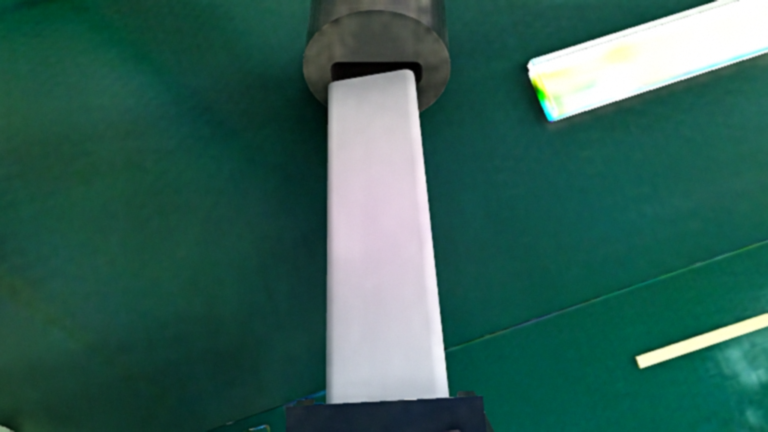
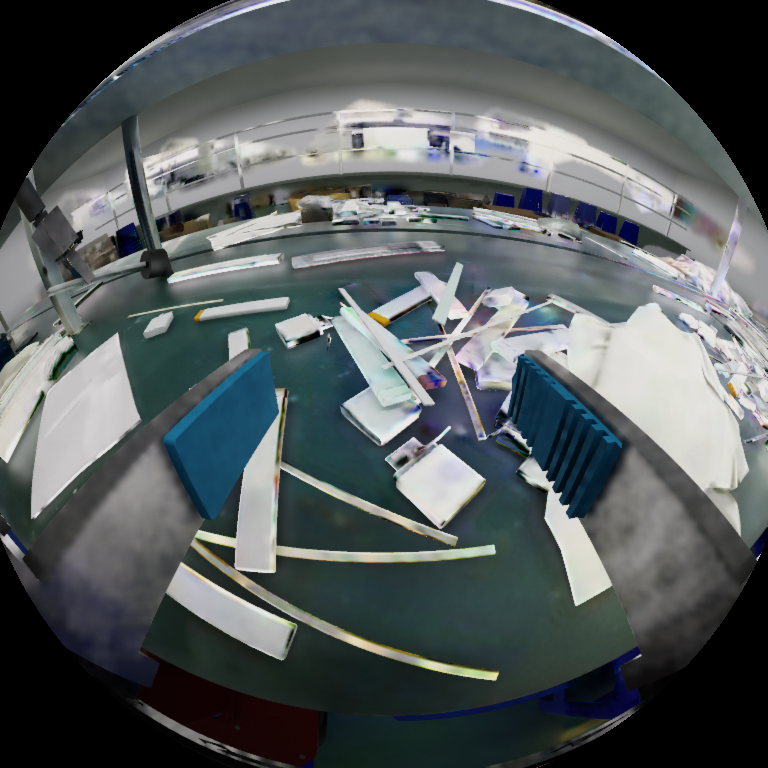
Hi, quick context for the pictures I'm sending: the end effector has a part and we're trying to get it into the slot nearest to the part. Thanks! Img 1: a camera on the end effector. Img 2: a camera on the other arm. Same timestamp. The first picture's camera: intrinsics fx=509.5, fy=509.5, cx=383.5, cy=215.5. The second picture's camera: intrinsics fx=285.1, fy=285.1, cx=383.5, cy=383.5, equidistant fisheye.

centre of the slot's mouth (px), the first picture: (376, 73)
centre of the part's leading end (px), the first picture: (371, 84)
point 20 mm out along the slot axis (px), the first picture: (376, 105)
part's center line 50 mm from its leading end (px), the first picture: (375, 172)
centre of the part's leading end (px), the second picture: (142, 265)
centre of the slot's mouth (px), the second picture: (145, 265)
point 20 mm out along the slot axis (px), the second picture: (138, 266)
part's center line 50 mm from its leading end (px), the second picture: (125, 269)
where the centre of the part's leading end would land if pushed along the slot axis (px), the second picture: (144, 265)
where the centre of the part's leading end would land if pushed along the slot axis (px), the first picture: (371, 73)
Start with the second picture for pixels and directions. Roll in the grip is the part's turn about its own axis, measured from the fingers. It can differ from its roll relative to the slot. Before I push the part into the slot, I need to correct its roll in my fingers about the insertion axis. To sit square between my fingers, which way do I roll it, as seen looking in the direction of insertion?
Clockwise
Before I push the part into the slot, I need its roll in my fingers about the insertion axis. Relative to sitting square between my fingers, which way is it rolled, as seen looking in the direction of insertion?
Counterclockwise
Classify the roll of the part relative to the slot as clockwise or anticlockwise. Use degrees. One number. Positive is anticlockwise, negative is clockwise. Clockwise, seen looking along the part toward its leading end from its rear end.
10
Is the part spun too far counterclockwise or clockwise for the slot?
Counterclockwise
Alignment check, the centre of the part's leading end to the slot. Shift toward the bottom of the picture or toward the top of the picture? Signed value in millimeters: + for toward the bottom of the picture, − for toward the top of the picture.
0.4
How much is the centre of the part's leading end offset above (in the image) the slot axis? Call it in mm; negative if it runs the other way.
0.4
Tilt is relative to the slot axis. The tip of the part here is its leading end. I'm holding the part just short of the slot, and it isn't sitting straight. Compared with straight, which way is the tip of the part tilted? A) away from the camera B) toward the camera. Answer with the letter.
A
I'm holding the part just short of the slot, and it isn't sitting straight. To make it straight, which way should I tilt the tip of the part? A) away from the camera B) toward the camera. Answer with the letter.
B
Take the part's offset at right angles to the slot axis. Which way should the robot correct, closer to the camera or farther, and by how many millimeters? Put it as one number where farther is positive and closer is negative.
-2.4 mm
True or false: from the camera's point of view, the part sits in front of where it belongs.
False
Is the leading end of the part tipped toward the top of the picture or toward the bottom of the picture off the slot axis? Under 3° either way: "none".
none
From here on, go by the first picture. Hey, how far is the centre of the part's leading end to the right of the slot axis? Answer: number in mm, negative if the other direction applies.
-2.4
